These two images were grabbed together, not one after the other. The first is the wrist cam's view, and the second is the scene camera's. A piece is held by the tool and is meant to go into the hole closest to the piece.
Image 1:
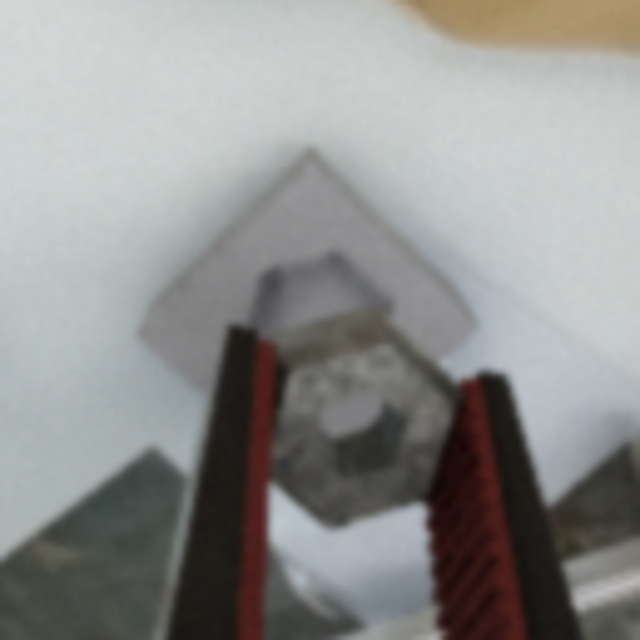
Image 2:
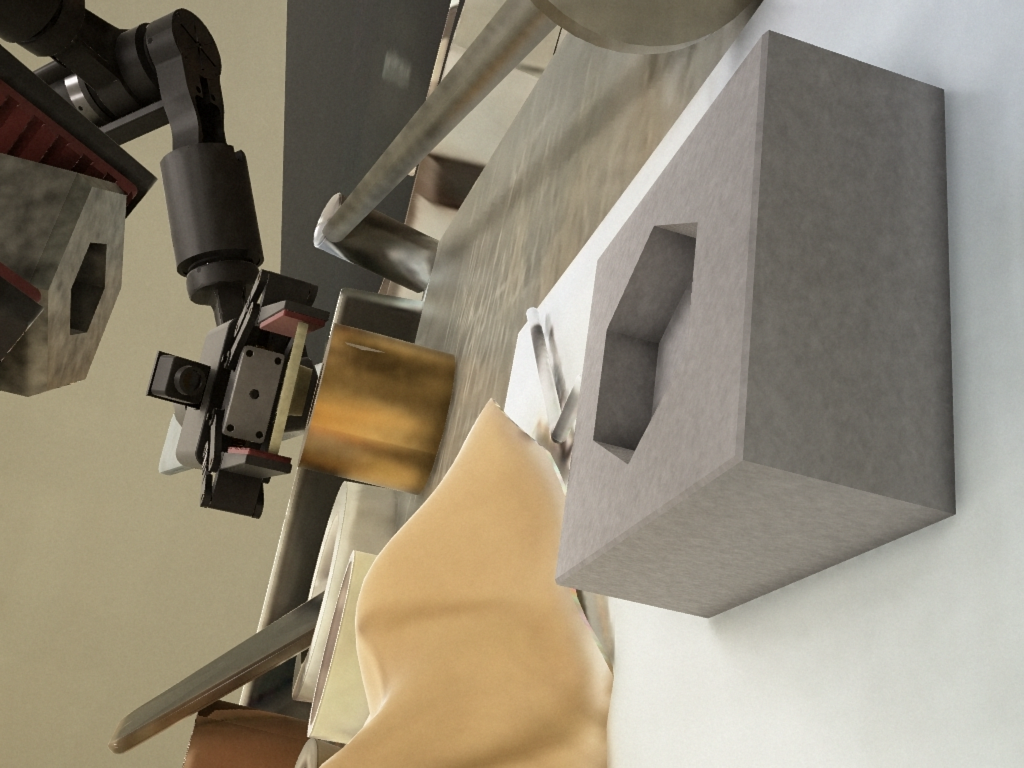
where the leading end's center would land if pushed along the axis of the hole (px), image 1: (328, 268)
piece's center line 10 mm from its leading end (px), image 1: (354, 421)
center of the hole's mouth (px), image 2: (641, 338)

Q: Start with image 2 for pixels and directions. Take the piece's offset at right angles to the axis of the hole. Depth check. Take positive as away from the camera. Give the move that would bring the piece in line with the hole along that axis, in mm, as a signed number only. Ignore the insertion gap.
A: -7

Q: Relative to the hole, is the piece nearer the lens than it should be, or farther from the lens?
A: Farther
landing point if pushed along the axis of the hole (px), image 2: (605, 421)
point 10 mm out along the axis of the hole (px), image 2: (577, 321)
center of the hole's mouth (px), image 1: (318, 324)
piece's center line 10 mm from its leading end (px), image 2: (16, 270)
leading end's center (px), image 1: (345, 397)

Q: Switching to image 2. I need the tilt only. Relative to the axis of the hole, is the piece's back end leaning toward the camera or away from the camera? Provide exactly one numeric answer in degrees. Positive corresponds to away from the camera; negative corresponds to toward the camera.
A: 6.0

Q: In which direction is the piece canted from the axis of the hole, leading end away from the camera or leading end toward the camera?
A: toward

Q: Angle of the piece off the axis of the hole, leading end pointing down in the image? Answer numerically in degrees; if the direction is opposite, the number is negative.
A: -0.7

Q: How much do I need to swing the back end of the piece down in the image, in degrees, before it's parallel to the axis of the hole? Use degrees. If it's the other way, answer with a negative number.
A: -0.7
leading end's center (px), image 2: (88, 288)
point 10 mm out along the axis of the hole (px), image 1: (319, 338)
